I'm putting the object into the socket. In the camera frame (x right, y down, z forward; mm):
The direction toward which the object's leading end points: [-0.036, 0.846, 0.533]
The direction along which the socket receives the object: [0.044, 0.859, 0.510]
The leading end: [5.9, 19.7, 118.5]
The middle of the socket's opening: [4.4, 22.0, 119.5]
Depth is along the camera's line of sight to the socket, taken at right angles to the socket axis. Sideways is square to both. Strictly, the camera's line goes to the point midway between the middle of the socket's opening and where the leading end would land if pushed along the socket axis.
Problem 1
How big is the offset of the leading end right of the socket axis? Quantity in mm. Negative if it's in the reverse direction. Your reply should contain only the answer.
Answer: 1.6
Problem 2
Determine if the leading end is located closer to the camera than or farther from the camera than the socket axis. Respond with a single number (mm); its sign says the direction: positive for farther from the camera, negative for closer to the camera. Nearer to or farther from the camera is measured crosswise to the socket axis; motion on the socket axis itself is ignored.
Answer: 0.4
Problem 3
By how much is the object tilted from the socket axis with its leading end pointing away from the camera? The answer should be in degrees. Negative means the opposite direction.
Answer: 1
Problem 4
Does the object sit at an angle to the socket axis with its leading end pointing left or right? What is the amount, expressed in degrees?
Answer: left, 5 deg
